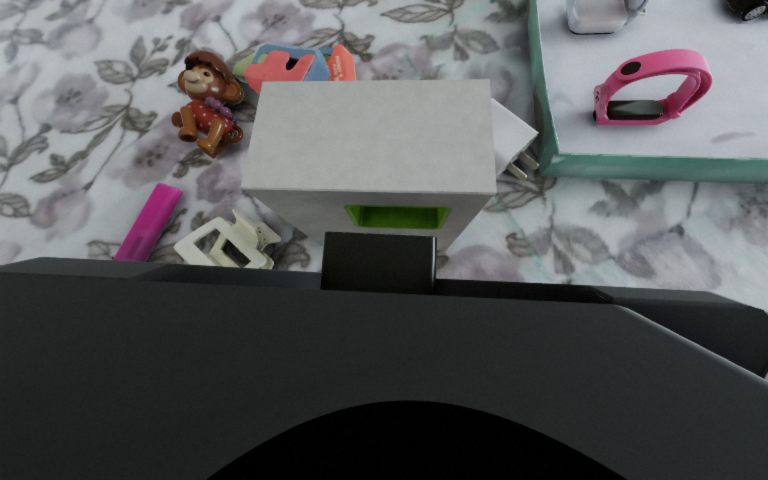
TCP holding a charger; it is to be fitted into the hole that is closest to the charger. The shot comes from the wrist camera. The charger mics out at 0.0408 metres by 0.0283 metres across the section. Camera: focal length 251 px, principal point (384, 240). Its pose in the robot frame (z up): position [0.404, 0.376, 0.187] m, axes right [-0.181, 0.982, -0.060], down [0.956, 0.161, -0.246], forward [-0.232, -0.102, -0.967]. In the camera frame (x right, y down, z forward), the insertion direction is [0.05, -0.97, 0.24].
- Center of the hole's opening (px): (397, 218)
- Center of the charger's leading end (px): (381, 238)
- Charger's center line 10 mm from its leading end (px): (379, 263)
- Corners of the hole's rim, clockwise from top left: (348, 206), (446, 208), (436, 228), (359, 226)
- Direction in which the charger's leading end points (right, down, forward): [0.05, -0.99, 0.14]
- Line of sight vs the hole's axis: 71°
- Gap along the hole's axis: 14.9 mm
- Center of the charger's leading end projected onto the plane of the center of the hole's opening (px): (383, 204)
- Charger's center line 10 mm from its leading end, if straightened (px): (379, 263)
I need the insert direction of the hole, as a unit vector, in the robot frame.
[-0.99, -0.13, 0.00]
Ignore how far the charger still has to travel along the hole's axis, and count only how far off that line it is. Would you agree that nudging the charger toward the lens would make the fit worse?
Yes
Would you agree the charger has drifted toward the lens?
Yes
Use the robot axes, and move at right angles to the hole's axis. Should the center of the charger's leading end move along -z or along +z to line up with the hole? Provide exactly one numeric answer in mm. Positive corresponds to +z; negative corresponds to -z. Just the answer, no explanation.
-17.3
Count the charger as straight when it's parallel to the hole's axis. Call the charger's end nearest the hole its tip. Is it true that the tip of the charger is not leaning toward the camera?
No
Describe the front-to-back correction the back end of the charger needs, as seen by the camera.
Leaning toward the camera
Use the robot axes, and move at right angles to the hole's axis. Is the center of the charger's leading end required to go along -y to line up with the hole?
No
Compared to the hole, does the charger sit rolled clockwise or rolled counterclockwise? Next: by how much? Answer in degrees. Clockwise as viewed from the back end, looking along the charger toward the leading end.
3° clockwise
